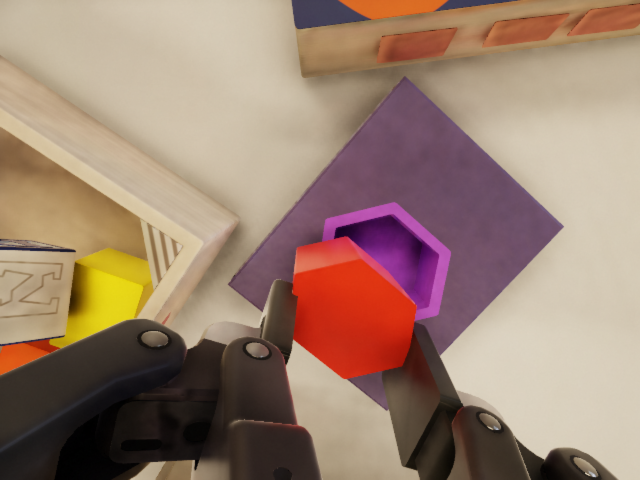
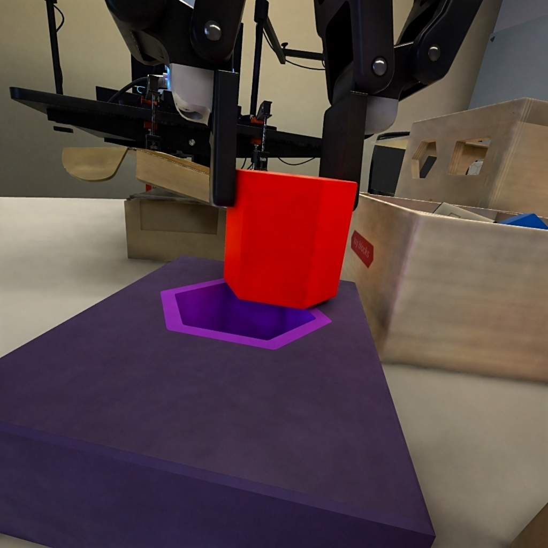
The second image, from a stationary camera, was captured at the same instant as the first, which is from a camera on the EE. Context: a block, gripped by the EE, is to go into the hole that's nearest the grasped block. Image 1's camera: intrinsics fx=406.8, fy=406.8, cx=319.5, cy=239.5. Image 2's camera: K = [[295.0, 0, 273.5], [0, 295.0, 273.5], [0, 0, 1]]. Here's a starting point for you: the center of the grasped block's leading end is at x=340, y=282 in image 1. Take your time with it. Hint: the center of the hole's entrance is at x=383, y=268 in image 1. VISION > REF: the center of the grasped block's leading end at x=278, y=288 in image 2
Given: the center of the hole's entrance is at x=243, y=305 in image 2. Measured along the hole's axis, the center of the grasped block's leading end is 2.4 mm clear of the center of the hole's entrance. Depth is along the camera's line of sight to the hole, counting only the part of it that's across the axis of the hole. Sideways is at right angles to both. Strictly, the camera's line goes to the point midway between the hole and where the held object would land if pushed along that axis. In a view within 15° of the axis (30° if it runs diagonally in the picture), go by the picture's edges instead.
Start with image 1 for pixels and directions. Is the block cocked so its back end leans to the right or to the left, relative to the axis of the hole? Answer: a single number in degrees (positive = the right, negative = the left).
1
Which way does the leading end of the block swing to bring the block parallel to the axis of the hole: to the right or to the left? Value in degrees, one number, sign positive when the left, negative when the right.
-1
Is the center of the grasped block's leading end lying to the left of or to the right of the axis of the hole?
left
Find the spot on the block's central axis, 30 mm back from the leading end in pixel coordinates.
x=348, y=309
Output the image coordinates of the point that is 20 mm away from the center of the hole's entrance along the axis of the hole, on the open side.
x=393, y=282
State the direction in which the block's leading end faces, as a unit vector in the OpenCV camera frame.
[-0.04, -0.17, 0.98]
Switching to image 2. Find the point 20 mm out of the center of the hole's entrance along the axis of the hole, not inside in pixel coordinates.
x=249, y=246
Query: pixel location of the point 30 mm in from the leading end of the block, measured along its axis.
x=288, y=205
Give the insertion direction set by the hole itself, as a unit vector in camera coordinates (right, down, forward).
[-0.12, 0.94, 0.33]
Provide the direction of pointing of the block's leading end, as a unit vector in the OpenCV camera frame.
[-0.10, 0.93, 0.34]
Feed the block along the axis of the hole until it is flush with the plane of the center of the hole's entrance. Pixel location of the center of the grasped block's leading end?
x=277, y=294
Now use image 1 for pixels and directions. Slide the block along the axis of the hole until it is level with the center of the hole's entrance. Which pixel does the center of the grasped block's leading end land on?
x=339, y=281
